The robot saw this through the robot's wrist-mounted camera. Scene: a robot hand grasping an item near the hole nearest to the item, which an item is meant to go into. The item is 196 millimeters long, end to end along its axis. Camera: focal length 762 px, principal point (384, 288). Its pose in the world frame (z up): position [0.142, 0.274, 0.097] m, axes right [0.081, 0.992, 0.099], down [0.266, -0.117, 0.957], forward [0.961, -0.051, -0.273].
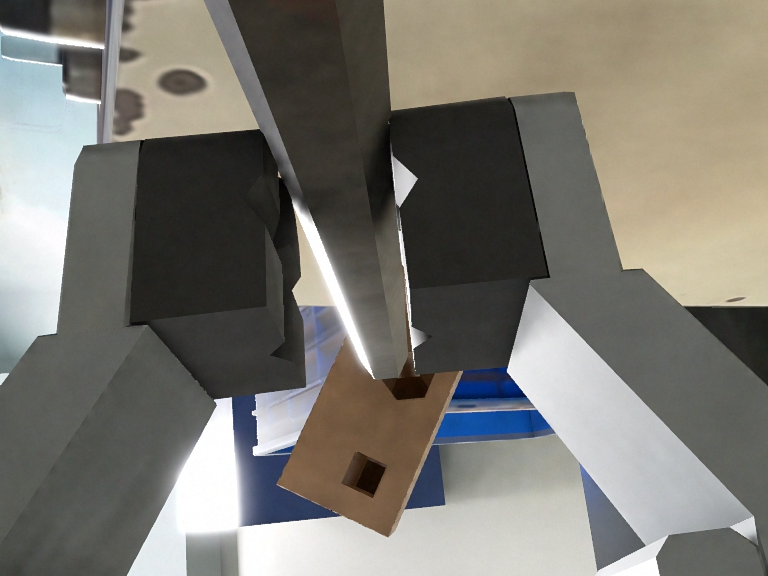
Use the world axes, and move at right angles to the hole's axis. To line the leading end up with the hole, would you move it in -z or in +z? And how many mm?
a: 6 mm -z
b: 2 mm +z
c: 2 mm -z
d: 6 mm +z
b
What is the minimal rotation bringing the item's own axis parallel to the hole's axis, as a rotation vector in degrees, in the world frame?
[0, -1, 1]
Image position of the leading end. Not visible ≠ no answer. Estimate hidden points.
(384, 358)
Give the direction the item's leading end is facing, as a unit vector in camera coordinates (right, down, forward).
[0.04, 0.26, 0.97]
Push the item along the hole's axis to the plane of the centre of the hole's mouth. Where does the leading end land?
(387, 369)
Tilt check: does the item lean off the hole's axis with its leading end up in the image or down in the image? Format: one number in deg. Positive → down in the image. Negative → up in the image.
-1
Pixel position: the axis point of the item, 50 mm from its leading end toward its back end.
(370, 303)
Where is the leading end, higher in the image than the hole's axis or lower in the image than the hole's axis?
Higher
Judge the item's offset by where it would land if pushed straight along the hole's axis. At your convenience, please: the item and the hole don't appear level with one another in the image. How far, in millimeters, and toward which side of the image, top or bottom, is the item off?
Toward the top, 2 mm
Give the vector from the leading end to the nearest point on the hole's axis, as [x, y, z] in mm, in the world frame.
[0.1, 4.5, 2.0]
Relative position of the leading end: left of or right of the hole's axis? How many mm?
Left, 5 mm
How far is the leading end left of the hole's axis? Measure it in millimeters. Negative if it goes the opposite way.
5
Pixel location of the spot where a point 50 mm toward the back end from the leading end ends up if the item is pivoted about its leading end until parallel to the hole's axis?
(367, 299)
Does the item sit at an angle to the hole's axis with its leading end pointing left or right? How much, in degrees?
Left, 1°
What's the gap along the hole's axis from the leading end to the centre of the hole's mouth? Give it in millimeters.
Unclear from nearly end-on: about 0 to 19 mm. A side view would help.
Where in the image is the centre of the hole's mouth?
(407, 375)
